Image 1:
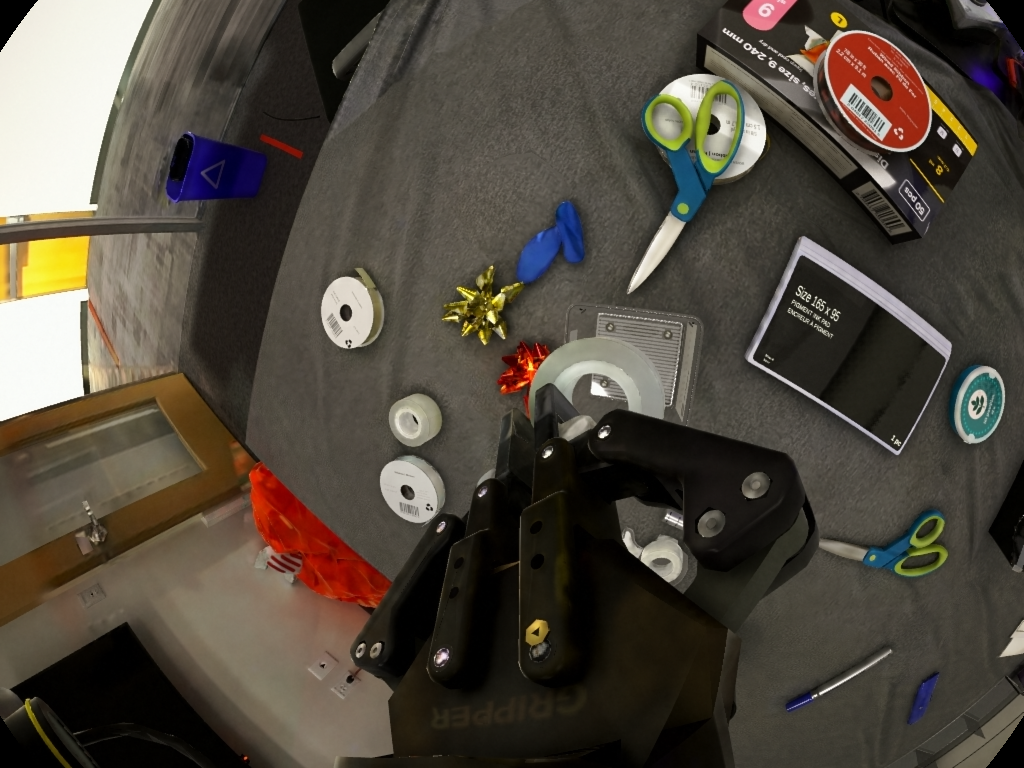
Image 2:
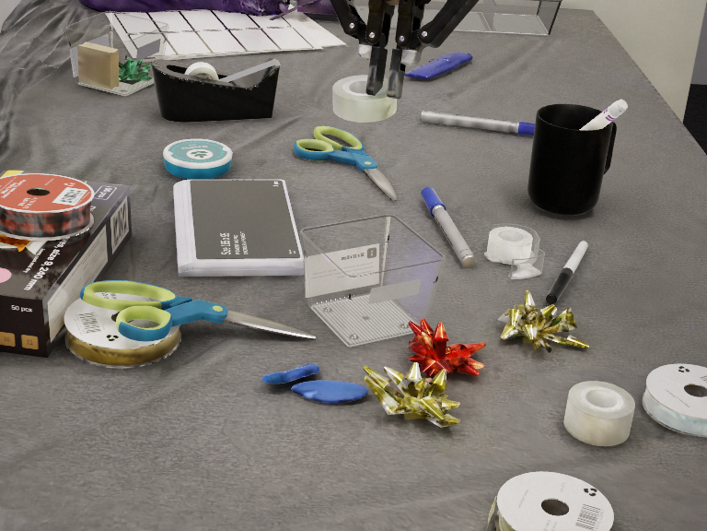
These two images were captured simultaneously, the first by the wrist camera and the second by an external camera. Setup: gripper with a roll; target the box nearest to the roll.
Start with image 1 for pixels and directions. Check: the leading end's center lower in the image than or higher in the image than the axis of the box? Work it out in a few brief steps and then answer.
Leading end at [602, 400], box at [627, 377]
Gap along the axis ≈ 128.4 mm
Pushed straight in, it lands at [629, 353]
Its miss has a component of 24.6 px up in the image
Scale that way ≈ 1.37 px/mm
Offset = 24.6 / 1.37 = 18.0 mm
Final answer: higher
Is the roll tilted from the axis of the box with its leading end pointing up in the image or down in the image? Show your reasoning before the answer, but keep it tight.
Leading end at [602, 400]
10 mm back along its center line: [598, 404]
If it were straight, that would be at [598, 406]
The difference has a component of 2.3 px up in the image
At about 2.41 px/mm, that's 2.3 / 2.41 = 1.0 mm
Its rear end leans asin(1.0 / 10) = 6° that way, so its leading end points down in the image
Final answer: down
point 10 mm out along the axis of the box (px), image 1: [626, 380]
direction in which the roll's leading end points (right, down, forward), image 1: [0.37, -0.13, 0.92]
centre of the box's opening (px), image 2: [371, 243]
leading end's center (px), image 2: [364, 109]
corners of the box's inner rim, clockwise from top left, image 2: [299, 229], [392, 213], [446, 258], [349, 276]
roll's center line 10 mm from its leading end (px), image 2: [364, 98]
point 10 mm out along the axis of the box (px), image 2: [372, 233]
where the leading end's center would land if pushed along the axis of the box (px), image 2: [354, 247]
